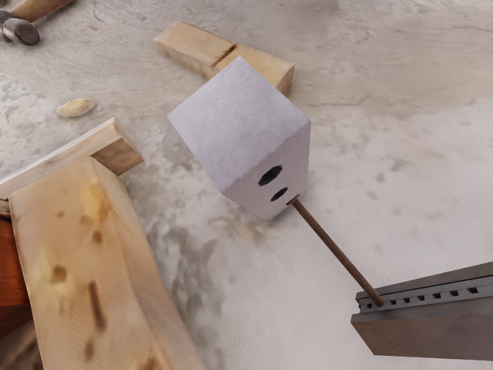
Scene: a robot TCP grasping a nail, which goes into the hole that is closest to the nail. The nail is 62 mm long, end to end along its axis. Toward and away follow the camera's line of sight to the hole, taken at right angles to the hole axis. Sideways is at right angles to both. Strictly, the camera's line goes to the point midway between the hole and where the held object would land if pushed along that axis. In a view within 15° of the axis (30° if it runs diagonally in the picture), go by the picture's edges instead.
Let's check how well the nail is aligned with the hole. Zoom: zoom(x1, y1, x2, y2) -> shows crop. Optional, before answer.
zoom(210, 110, 370, 270)
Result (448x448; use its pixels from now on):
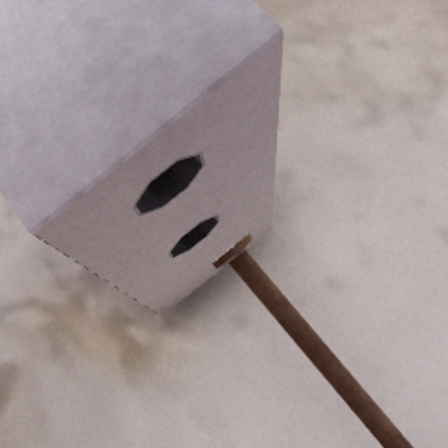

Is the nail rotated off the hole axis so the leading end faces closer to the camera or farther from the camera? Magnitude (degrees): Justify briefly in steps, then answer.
If it were straight, the nail would be seen about 79° from end-on
It's seen about 91° from end-on
Its rear end leans 91 - 79 = 12° farther from the camera, so its leading end points closer to the camera
So: Closer, 12 degrees

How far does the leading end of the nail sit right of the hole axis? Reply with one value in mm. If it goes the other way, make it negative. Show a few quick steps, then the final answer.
Leading end at (229, 248), hole at (169, 185)
Gap along the axis ≈ 12.1 mm
Pushed straight in, it lands at (173, 182)
Its miss has a component of 4.4 px right
Scale that way ≈ 7.25 px/mm
Offset = 4.4 / 7.25 = 0.6 mm
So: 0.6
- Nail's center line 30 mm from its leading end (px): (390, 438)
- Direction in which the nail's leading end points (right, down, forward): [-0.62, -0.77, 0.16]
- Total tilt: 13 degrees
